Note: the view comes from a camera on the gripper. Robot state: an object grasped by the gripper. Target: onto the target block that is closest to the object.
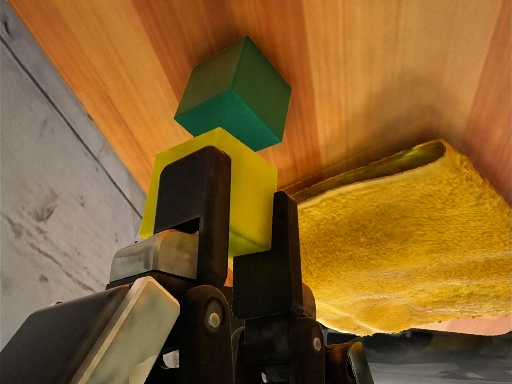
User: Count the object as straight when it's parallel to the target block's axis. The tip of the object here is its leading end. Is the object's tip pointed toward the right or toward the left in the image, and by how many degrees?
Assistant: Toward the left, 8°

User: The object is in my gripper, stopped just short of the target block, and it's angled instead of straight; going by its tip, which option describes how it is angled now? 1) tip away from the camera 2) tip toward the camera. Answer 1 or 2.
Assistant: 2

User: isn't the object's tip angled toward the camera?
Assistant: yes

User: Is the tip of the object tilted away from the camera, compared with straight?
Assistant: No

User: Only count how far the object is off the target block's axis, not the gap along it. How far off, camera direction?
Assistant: 4.5 mm too close to the camera.
